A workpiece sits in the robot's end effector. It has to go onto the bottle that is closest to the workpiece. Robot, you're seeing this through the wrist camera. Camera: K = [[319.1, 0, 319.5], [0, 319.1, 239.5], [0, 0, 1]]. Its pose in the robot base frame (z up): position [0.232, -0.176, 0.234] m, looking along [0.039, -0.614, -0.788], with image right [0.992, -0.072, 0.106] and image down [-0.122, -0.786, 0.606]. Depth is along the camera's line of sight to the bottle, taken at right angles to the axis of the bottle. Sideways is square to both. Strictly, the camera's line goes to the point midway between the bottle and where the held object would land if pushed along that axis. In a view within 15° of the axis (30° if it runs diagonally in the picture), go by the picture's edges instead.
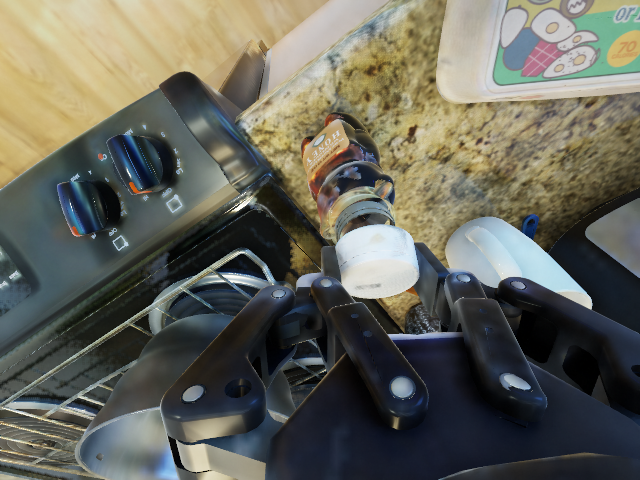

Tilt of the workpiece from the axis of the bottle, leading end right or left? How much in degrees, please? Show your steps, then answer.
Leading end at x=373, y=249
10 mm back along its center line: x=375, y=265
If it were straight, that would be at x=378, y=261
The difference has a component of 3.4 px left
At about 2.02 px/mm, that's 3.4 / 2.02 = 1.7 mm
Its tail end leans asin(1.7 / 10) = 10° that way, so its leading end points right
Answer: Right, 10°
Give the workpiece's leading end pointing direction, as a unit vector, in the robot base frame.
[0.09, 0.27, -0.96]
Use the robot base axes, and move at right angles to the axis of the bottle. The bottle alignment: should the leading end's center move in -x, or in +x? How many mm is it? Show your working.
Move right ≈ -0.7 mm, along [0.96, 0.29, 0.00]
Move away from the camera ≈ 2.9 mm, along [0.29, -0.96, 0.00]
x: -0.7 × 0.96 + 2.9 × 0.29 = 0.2 mm
Answer: +x, 0.2 mm
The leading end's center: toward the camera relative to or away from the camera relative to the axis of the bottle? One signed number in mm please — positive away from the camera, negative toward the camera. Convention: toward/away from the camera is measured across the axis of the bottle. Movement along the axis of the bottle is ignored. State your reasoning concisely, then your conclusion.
Leading end at x=373, y=249, bottle at x=367, y=237
Gap along the axis ≈ 14.4 mm
Pushed straight on, it lands at x=367, y=232
Its miss has a component of 4.0 px toward the camera
Scale that way ≈ 1.38 px/mm
Offset = 4.0 / 1.38 = 2.9 mm
Answer: -2.9
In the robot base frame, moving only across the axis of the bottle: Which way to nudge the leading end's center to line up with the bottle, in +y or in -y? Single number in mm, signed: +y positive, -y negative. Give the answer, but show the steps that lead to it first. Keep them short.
Move right ≈ -0.7 mm, along [0.96, 0.29, 0.00]
Move away from the camera ≈ 2.9 mm, along [0.29, -0.96, 0.00]
y: -0.7 × 0.29 + 2.9 × -0.96 = -3.0 mm
Answer: -3.0
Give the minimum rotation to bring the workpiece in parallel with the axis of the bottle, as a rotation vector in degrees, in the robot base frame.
[-16, 5, 0]
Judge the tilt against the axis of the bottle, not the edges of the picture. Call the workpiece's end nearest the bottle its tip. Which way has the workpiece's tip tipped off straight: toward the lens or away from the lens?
Toward the lens, by 13°.
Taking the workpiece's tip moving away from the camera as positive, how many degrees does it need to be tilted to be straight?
13°
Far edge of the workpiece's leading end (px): x=381, y=267
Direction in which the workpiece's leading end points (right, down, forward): [-0.03, -0.80, 0.60]
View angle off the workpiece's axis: 56°
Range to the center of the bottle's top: 18.2 cm
